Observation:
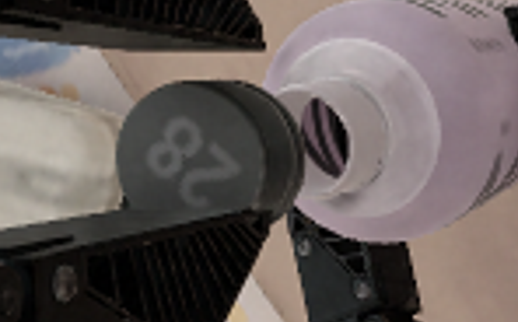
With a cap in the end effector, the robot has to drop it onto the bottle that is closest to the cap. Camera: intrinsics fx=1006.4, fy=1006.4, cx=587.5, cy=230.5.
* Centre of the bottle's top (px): (303, 144)
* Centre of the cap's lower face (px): (232, 158)
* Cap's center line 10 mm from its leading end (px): (208, 160)
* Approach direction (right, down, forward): [0.21, -0.22, 0.95]
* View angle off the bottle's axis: 29°
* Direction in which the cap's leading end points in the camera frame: [0.12, -0.12, 0.99]
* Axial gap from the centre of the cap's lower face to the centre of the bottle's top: 20 mm
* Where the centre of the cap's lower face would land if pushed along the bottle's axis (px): (284, 144)
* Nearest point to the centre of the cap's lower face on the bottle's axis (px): (253, 158)
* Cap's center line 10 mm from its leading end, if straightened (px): (203, 166)

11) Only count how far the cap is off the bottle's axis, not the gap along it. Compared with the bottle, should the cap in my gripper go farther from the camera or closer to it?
It should go closer to the camera.

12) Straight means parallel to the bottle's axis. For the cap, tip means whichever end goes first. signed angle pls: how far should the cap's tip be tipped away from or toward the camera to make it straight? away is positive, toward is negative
-7°

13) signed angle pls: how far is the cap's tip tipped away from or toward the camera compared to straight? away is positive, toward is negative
+7°

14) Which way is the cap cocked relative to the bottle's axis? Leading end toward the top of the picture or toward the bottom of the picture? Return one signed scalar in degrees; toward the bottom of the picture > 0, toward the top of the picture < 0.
4

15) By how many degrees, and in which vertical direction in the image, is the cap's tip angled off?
4° down
